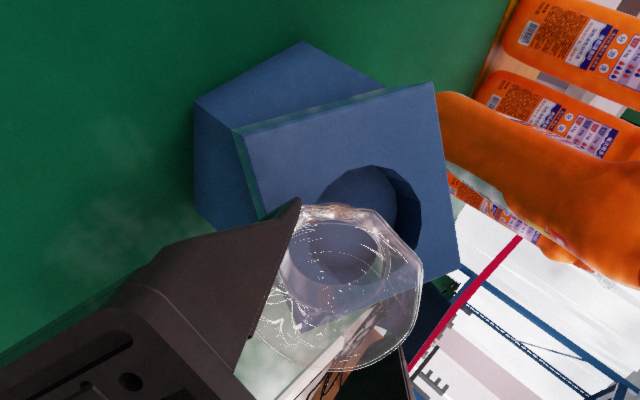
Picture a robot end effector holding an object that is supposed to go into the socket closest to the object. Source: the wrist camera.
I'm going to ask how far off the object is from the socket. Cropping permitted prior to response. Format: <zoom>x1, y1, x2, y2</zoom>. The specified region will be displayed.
<zoom>150, 40, 510, 400</zoom>
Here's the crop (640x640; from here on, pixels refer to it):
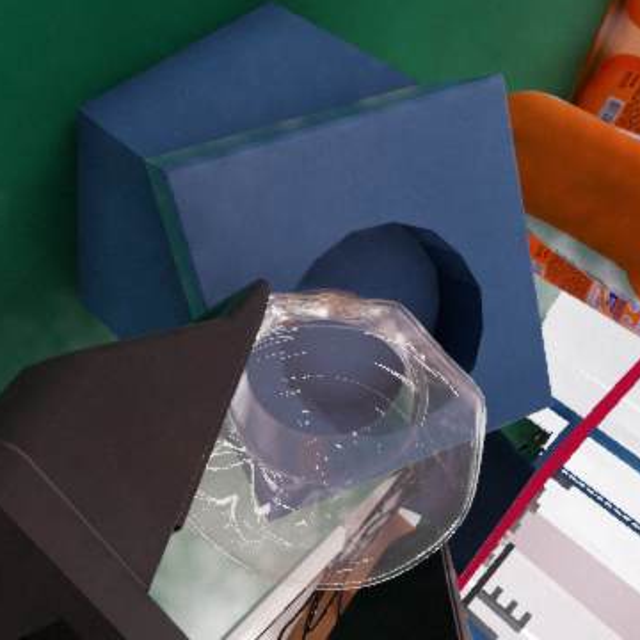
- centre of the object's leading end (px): [324, 366]
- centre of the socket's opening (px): [386, 333]
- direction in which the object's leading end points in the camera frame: [0.05, -0.35, 0.94]
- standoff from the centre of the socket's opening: 8 mm
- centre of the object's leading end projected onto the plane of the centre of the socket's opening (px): [313, 356]
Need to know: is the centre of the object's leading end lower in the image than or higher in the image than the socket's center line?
lower
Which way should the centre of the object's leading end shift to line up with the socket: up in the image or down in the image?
up
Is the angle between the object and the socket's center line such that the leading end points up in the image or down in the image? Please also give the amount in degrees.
8° up
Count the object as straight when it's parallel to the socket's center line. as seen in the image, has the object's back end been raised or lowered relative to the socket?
it's been lowered.
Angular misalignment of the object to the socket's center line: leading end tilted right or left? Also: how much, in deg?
20° right
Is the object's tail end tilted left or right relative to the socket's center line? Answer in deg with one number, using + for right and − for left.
-20
